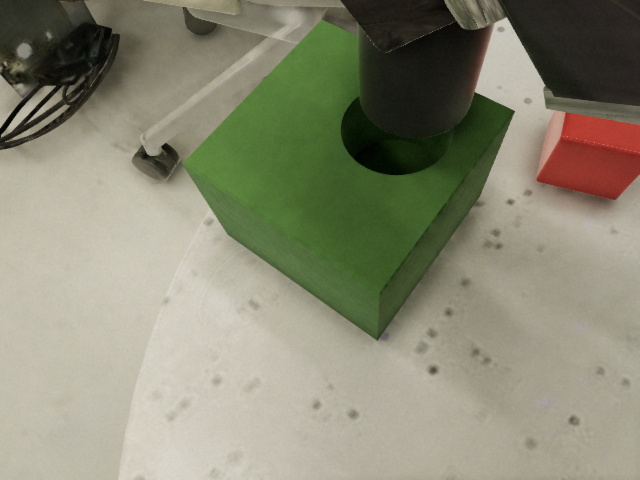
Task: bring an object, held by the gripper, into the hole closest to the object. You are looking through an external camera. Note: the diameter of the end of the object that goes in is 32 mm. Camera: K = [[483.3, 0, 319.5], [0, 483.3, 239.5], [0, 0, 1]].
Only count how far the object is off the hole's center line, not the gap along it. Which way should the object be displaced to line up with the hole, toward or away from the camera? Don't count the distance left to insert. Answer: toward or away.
toward
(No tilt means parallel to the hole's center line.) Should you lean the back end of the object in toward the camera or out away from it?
toward
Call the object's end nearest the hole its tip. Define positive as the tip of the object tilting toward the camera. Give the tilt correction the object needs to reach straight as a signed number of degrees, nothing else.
-2
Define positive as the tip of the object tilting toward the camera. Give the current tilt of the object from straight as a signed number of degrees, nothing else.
2
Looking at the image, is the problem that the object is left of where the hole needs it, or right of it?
It's right of it.
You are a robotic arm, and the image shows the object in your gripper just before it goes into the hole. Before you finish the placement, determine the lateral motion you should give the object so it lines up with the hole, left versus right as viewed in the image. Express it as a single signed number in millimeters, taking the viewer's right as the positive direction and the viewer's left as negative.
-4 mm
